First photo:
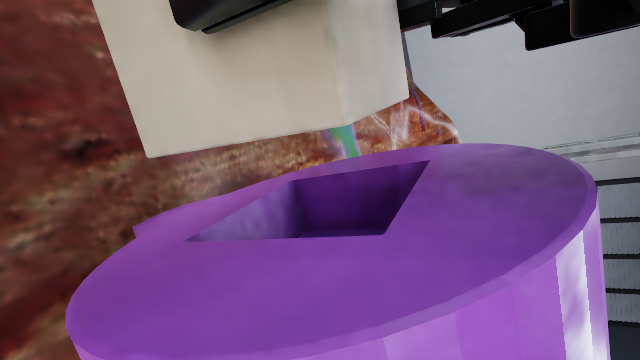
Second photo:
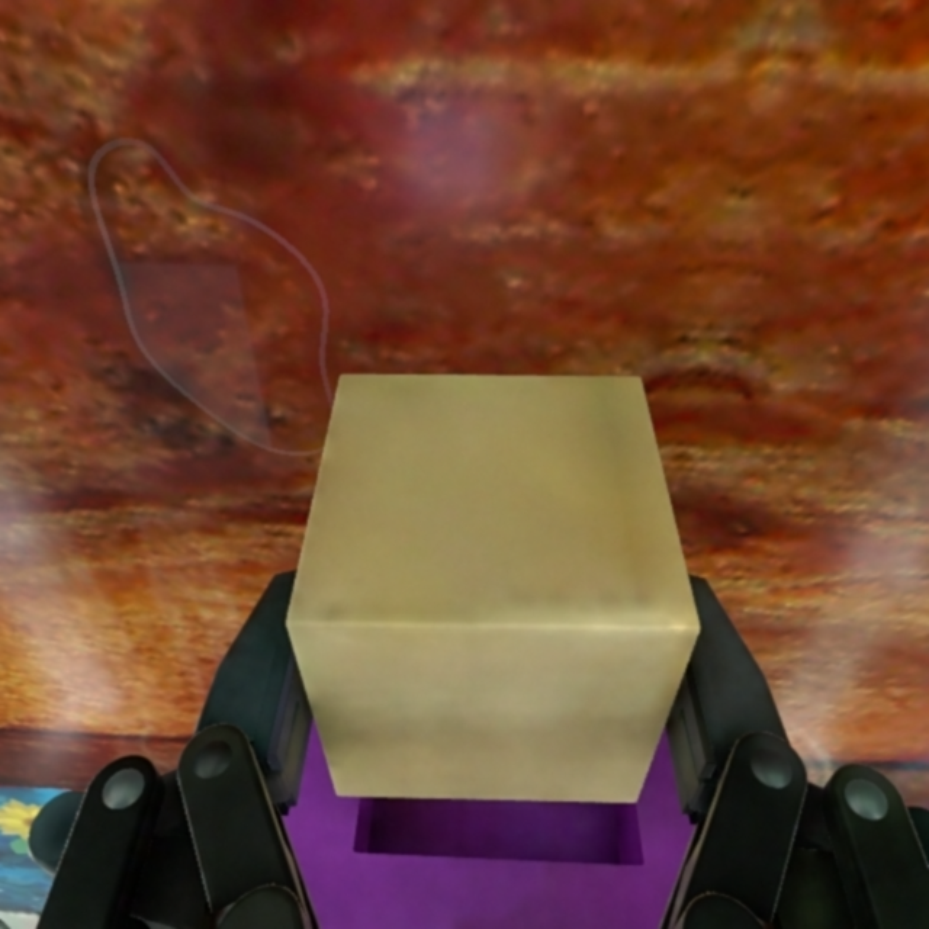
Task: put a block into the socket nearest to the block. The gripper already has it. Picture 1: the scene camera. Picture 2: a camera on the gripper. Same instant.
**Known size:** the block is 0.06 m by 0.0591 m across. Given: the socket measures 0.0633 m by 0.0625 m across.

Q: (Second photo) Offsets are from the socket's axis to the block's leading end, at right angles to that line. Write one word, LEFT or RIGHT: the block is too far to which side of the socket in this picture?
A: LEFT
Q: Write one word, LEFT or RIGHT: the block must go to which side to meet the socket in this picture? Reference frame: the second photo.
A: RIGHT
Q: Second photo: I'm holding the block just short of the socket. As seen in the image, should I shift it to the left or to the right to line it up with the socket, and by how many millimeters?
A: To the right, 4 mm
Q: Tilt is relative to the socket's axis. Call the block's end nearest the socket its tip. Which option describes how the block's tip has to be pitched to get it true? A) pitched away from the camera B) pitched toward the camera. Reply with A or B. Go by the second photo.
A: B
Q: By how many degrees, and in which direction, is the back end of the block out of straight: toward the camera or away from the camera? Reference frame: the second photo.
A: 3°, toward the camera
